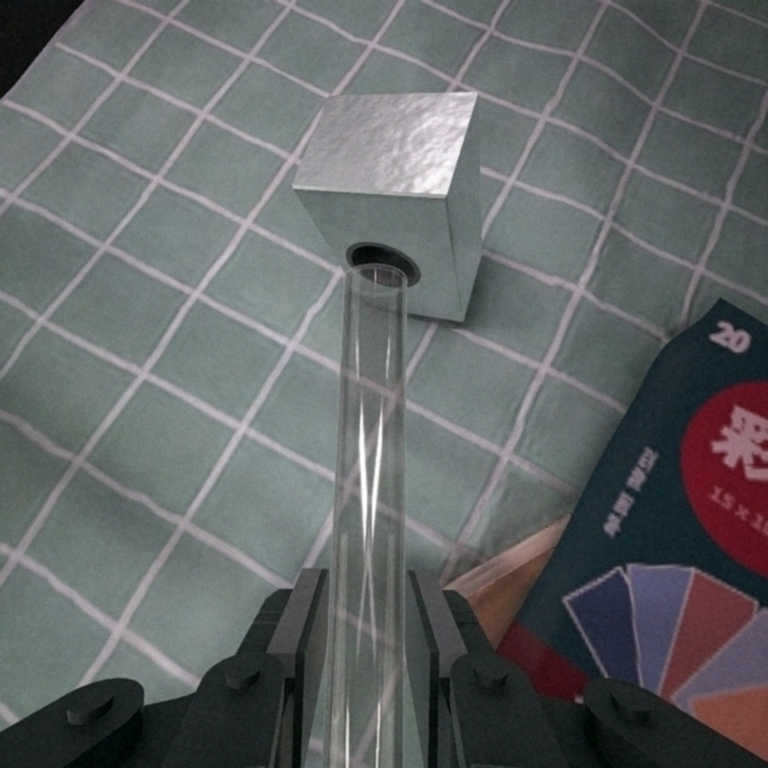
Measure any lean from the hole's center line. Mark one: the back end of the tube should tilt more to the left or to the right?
left
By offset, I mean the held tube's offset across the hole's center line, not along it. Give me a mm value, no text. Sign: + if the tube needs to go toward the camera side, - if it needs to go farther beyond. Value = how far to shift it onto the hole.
-13
